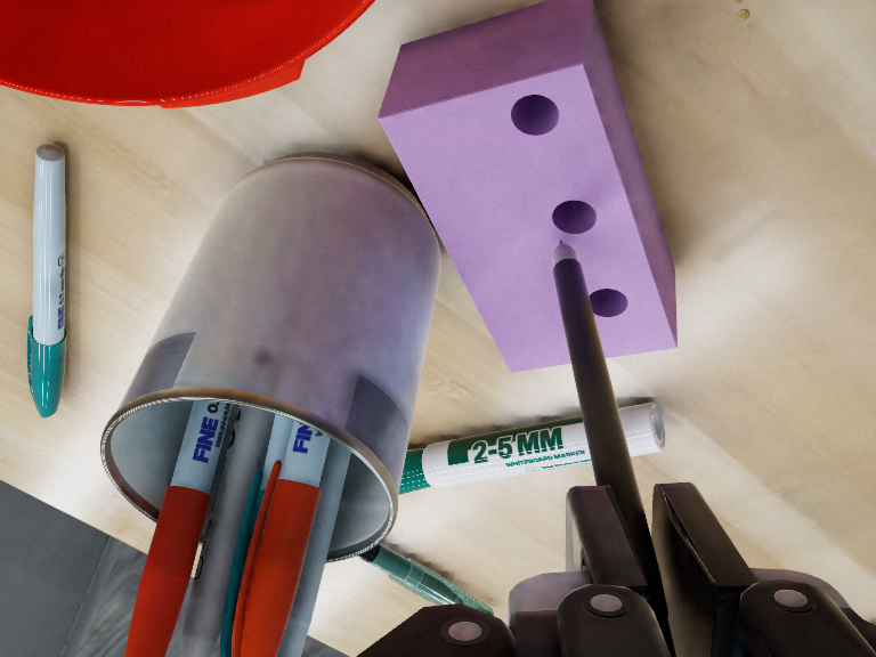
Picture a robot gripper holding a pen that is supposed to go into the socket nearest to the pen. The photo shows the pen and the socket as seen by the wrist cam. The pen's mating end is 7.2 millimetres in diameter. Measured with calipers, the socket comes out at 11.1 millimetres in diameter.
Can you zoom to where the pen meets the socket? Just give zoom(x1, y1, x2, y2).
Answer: zoom(470, 140, 650, 320)
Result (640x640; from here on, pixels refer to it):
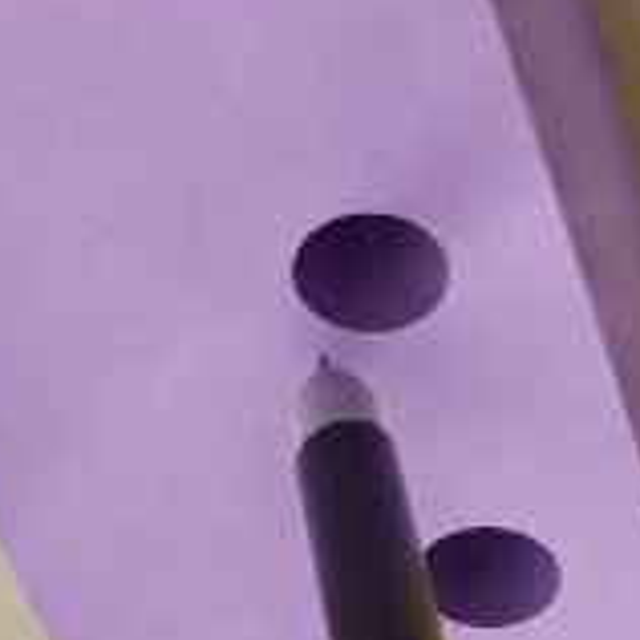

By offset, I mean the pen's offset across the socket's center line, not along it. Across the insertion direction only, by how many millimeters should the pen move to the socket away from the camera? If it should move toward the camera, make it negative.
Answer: -7.6 mm

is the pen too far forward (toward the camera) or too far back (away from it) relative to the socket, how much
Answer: too far back, 7.6 mm

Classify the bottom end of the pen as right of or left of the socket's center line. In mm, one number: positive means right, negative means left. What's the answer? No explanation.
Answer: -3.0

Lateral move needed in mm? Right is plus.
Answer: 3.0 mm

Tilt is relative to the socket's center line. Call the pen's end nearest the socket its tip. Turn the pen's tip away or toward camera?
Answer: toward

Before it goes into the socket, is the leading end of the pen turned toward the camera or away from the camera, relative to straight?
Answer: away

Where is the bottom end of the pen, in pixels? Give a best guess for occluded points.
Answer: [321, 357]

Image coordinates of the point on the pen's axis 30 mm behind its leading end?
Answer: [374, 583]

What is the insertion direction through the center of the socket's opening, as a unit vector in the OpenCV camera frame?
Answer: [0.14, -0.73, 0.67]

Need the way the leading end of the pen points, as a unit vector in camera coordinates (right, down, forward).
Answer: [-0.01, -0.57, 0.82]

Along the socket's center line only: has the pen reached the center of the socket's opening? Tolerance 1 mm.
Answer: yes

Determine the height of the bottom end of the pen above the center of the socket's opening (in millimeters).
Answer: 0.7 mm

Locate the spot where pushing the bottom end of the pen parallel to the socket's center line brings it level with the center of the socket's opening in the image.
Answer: [322, 350]

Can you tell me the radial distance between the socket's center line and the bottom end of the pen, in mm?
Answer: 8.1 mm
